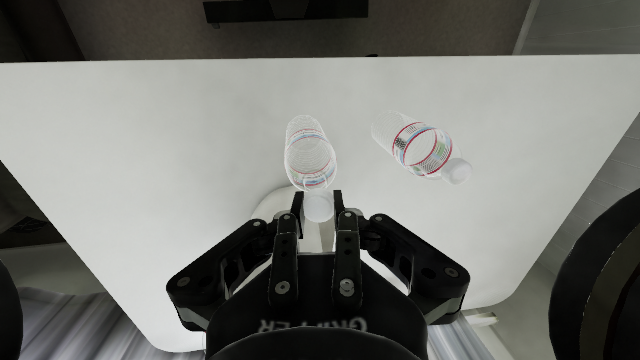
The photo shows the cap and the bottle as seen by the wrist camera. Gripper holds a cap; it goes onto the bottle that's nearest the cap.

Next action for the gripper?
Swing the cap's back end 6° right and 5° to the far side, pivoting on its leading end. Then push it straight on.
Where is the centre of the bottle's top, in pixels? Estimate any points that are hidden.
(315, 186)
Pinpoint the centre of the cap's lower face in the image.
(318, 202)
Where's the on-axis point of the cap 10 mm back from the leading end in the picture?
(318, 208)
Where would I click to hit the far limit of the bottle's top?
(318, 195)
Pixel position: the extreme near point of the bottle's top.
(313, 176)
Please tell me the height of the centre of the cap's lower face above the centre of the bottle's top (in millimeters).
27 mm
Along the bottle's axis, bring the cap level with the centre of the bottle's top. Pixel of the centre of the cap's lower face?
(315, 186)
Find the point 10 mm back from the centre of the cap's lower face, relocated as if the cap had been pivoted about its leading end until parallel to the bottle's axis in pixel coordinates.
(320, 209)
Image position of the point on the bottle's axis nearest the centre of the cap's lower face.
(319, 202)
